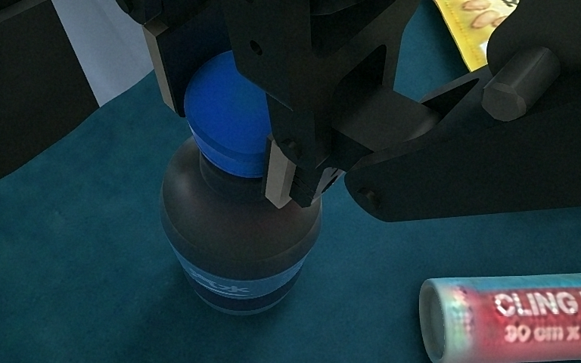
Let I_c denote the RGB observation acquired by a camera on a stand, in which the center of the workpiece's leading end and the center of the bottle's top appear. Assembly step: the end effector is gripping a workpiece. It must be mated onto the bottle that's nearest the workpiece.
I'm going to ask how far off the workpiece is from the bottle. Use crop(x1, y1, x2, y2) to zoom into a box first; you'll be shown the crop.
crop(140, 40, 340, 240)
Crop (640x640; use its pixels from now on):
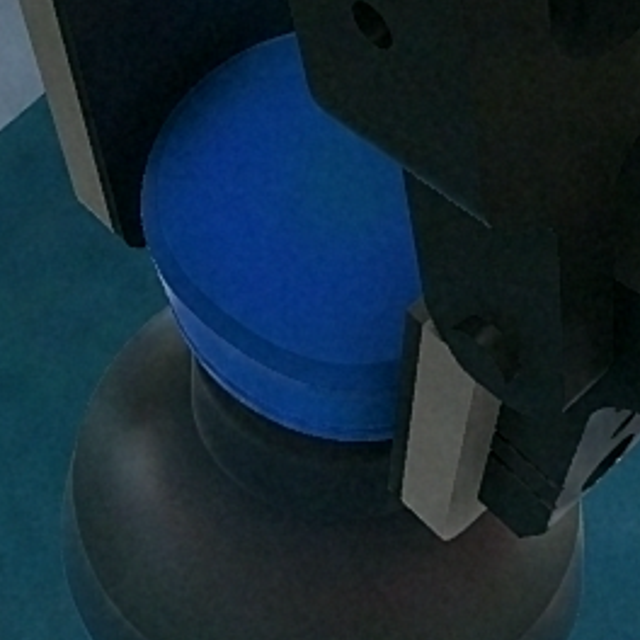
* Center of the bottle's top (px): (341, 317)
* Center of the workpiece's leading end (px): (353, 267)
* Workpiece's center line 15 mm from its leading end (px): (336, 189)
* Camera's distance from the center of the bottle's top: 14.6 cm
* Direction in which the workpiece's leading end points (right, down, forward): [0.01, 0.31, 0.95]
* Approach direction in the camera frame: [-0.10, 0.43, 0.90]
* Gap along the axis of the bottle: 5.2 mm
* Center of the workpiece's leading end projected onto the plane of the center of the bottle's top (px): (352, 297)
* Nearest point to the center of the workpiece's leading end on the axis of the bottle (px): (341, 288)
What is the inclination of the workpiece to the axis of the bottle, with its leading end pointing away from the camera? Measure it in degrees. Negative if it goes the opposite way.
8
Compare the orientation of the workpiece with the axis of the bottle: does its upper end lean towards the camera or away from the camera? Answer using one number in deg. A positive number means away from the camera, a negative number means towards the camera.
-8
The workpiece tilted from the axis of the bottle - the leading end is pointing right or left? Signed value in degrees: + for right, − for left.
6
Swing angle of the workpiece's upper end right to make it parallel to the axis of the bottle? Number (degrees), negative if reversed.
6
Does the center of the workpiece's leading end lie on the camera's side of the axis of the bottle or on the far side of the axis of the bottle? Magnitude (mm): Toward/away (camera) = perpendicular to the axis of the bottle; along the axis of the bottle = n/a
Far side, 2.2 mm
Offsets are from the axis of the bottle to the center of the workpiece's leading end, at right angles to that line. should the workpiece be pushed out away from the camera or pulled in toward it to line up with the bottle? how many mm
pulled in toward the camera, 2.2 mm
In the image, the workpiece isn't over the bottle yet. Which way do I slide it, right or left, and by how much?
Left, 1.0 mm
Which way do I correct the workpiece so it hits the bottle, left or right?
left
